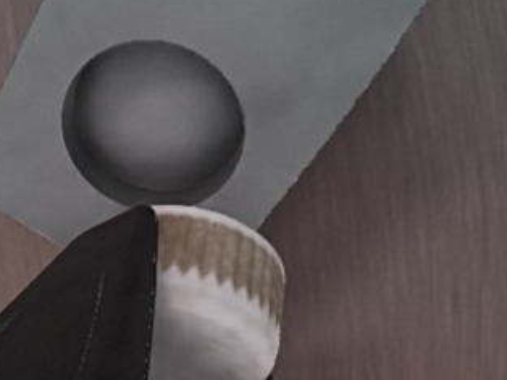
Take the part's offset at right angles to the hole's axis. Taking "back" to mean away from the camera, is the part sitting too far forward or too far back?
too far back
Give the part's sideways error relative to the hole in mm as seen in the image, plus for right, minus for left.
+12 mm
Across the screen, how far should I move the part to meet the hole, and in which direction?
12 mm to the left
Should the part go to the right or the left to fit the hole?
It should go to the left.
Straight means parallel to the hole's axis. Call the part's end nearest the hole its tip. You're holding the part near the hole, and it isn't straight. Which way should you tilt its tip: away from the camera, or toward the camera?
away
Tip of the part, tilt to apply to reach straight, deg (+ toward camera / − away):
-17.0°
